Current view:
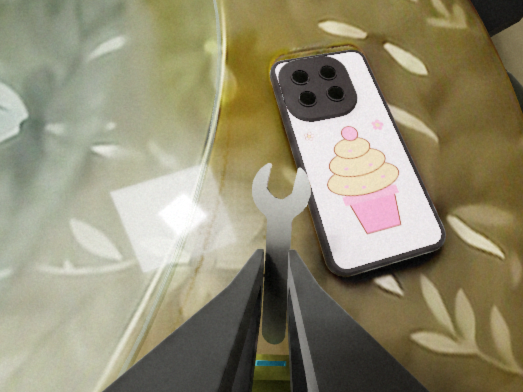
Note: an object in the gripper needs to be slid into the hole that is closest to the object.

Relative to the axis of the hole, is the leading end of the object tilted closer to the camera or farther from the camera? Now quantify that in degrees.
closer, 4.3°
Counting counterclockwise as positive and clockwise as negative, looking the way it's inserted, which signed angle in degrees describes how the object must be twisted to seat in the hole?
12.4°
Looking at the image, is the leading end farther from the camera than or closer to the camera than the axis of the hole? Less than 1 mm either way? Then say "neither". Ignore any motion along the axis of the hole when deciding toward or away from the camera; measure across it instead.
farther
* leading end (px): [273, 343]
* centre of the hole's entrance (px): [270, 363]
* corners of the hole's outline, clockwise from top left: [257, 360], [284, 361], [284, 366], [256, 365]
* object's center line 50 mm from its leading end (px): [278, 230]
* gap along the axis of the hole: 5.2 mm
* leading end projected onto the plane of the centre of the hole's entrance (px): [272, 354]
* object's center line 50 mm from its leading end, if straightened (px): [278, 232]
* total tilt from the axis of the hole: 4.4°
